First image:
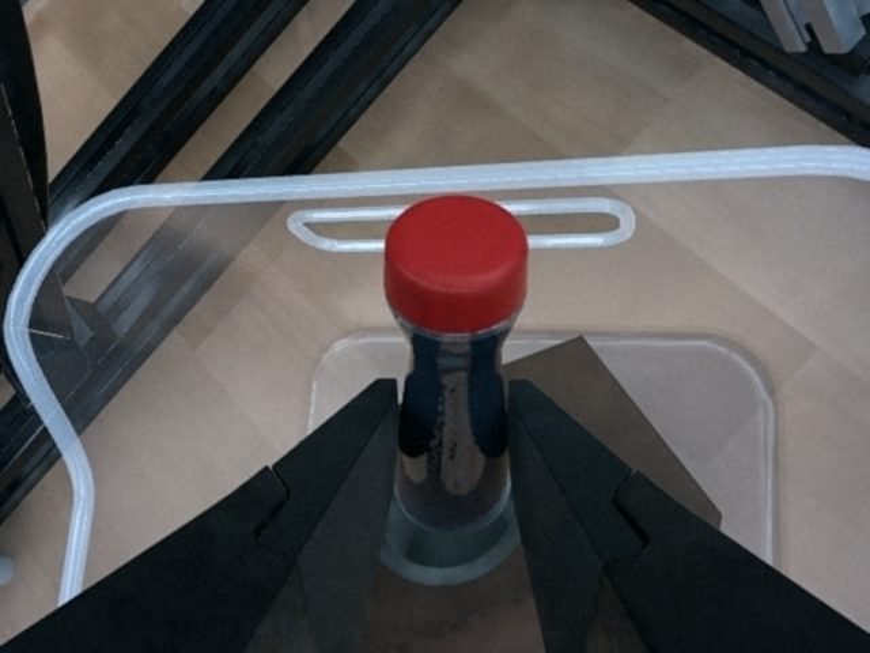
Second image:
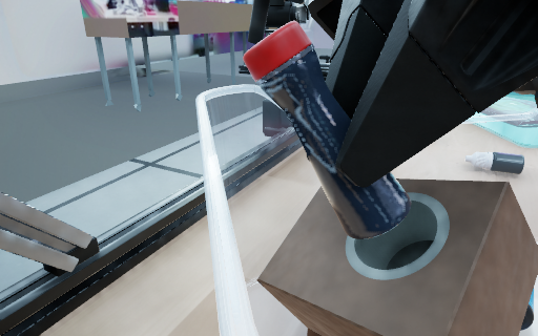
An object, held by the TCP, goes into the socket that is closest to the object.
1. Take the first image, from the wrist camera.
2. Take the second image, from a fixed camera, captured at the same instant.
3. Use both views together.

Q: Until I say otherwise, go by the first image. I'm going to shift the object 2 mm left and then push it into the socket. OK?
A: Not yet. Tilt the object's rear end 8° left and 10° away from the camera, pivoting on its leading end. Then make that move, and slide it straight in.
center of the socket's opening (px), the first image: (446, 504)
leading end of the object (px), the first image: (452, 482)
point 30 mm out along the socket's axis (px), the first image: (415, 406)
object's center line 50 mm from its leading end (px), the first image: (454, 307)
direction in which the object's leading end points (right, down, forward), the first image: [0.01, 0.65, 0.76]
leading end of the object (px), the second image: (377, 216)
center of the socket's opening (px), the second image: (393, 232)
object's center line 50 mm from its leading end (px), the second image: (293, 79)
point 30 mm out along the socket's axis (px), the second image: (346, 166)
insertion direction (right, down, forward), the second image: [0.59, 0.69, 0.42]
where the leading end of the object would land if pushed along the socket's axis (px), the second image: (387, 230)
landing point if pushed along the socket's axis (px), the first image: (457, 502)
